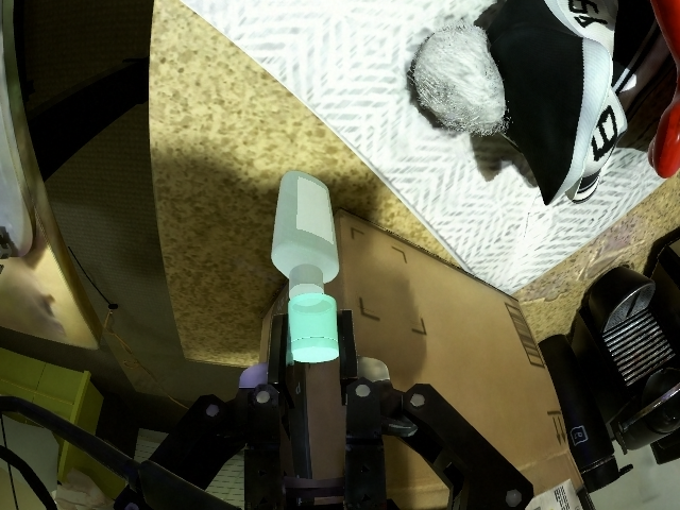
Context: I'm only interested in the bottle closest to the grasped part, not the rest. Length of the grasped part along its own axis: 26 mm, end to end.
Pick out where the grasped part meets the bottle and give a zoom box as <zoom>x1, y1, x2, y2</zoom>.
<zoom>260, 270, 380, 390</zoom>
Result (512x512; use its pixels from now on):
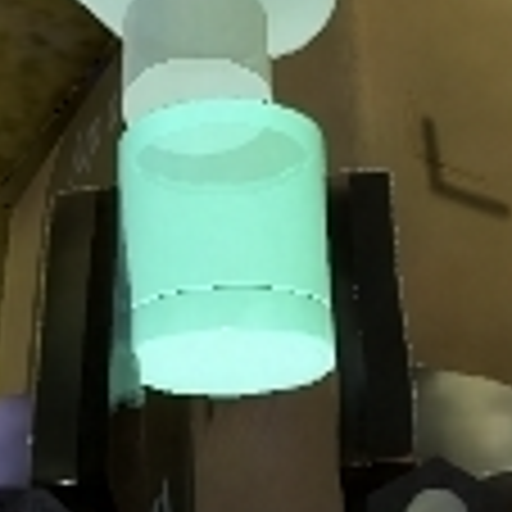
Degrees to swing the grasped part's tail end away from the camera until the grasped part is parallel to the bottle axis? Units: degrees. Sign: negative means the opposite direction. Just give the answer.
-12.6
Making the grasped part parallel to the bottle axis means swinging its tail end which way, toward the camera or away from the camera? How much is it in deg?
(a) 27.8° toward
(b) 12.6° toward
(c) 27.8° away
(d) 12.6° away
b
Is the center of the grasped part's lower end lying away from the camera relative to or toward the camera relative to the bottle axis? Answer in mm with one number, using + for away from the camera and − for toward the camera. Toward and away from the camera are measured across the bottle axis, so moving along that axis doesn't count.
-3.5
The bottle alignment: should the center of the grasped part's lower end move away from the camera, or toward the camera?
Away
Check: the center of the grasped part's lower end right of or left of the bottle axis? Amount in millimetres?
Right, 2.5 mm
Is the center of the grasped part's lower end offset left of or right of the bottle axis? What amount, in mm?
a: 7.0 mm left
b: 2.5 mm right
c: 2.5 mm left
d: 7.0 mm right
b
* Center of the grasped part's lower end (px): (221, 144)
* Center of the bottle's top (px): (197, 107)
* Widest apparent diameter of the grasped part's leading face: 204 px
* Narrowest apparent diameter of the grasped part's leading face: 90 px
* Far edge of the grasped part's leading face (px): (221, 187)
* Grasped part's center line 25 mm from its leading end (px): (230, 361)
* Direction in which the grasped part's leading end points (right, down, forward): [-0.08, -0.82, 0.57]
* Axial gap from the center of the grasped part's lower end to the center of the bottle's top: 8.4 mm
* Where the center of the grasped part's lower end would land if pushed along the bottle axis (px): (219, 87)
